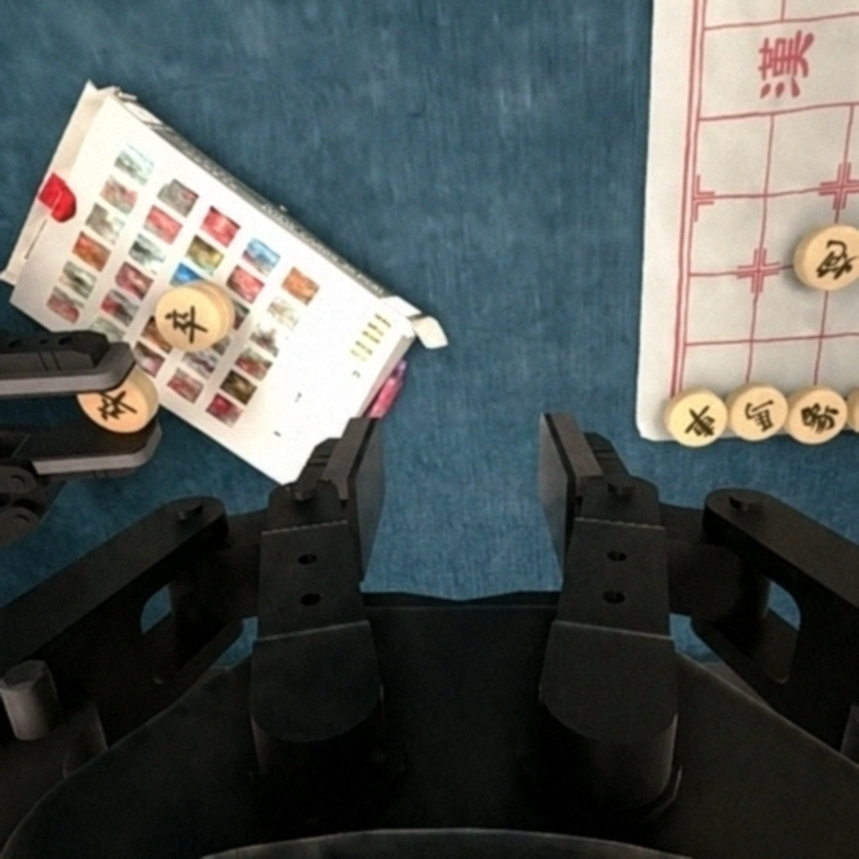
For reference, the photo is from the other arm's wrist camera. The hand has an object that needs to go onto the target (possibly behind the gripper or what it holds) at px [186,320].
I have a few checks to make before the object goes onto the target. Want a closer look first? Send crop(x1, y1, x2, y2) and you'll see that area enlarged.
crop(60, 240, 280, 460)
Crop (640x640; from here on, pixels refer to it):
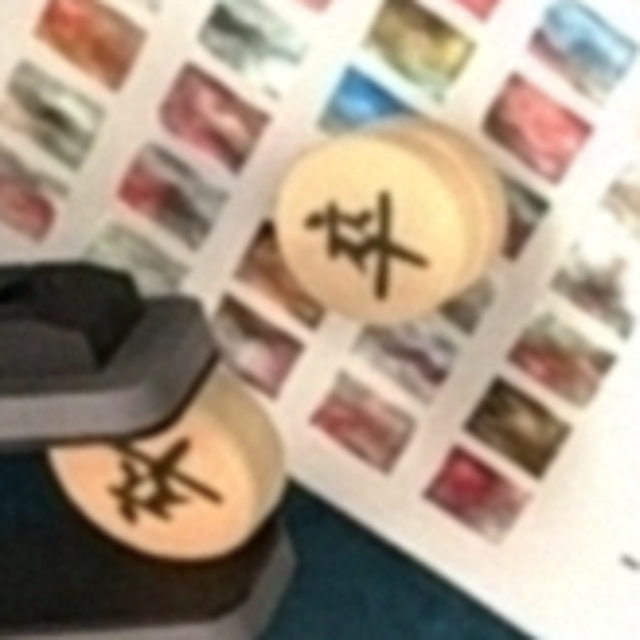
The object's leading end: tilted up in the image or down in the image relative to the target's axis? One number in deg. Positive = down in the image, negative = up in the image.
-15
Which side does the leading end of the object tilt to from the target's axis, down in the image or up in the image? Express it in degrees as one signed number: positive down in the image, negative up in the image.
-15
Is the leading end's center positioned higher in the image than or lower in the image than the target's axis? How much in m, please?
0.0172 m lower
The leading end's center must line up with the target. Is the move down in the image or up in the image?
up
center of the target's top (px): (366, 234)
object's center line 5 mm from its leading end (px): (168, 454)
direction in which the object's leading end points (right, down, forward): [0.16, -0.59, 0.79]
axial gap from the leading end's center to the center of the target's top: 0.0318 m
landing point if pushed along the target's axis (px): (298, 359)
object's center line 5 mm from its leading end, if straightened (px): (171, 445)
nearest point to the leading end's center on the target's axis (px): (264, 293)
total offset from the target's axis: 0.0208 m
